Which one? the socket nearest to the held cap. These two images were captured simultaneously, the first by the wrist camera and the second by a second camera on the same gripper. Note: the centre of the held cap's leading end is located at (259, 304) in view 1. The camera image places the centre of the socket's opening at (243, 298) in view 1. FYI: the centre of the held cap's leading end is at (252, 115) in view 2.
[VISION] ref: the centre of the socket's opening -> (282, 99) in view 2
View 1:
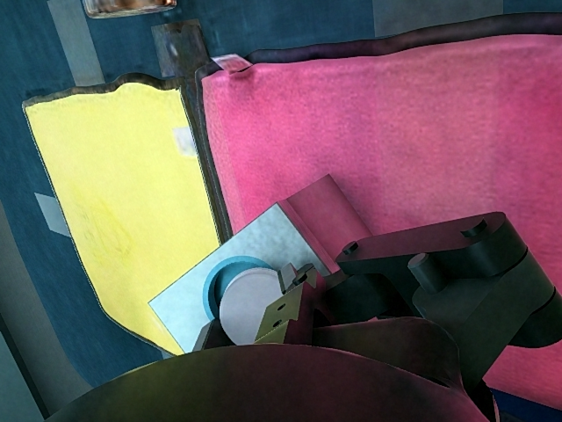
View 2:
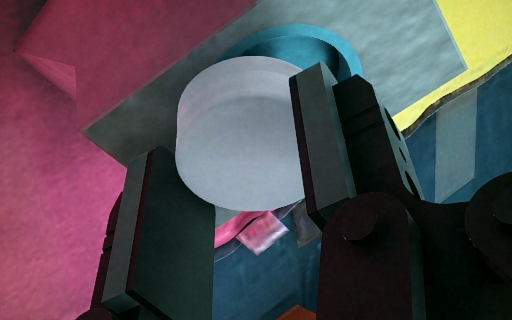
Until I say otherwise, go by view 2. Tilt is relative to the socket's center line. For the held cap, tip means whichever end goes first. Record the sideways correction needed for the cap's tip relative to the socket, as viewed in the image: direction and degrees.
Left, 12°
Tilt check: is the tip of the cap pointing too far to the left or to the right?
right
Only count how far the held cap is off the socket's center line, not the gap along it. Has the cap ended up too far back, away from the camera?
No
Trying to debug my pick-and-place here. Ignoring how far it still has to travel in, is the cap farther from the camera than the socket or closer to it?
Closer
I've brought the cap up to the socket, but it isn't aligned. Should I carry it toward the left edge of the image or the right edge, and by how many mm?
The right edge, 7.7 mm
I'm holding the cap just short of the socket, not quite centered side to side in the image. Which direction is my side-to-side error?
Leftward.
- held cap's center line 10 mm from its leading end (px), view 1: (259, 309)
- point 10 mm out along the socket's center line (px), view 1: (238, 304)
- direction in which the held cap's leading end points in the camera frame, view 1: [-0.03, 0.00, 1.00]
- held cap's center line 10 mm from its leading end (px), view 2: (253, 147)
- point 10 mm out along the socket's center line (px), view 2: (294, 126)
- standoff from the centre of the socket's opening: 5.8 mm
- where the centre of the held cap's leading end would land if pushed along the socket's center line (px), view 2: (246, 99)
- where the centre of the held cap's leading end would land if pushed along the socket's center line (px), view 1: (262, 301)
